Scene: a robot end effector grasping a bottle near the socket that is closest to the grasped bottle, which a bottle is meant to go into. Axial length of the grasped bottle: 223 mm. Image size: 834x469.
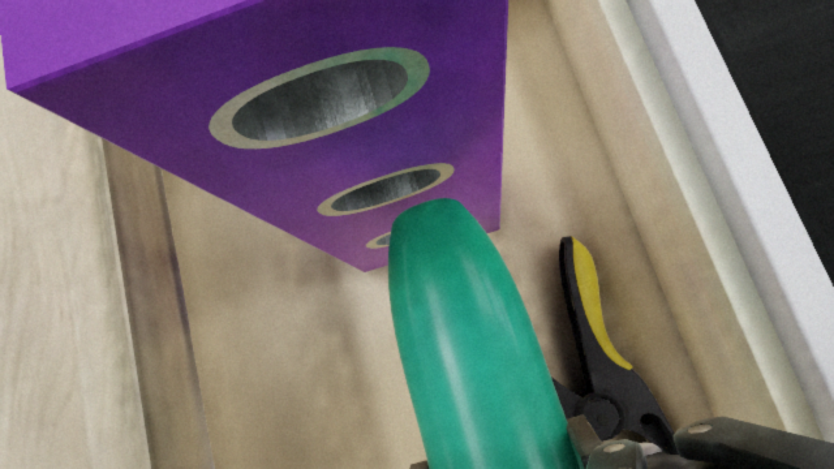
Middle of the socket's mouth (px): (385, 191)
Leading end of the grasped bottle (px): (424, 207)
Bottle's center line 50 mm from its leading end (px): (462, 332)
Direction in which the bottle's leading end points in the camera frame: [-0.25, -0.87, 0.42]
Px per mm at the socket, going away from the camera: 0.9
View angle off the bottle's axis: 63°
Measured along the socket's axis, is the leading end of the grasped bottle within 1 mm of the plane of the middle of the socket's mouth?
No
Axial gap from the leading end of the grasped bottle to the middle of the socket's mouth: 10.4 mm
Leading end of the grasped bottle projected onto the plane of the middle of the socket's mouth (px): (416, 183)
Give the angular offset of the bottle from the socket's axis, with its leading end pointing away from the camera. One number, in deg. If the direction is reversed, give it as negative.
11
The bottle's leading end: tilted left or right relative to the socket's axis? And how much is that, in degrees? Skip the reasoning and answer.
Right, 1°
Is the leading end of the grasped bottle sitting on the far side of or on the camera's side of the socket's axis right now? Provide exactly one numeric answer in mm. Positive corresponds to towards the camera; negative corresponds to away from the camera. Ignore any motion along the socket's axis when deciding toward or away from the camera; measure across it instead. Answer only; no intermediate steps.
-1.5
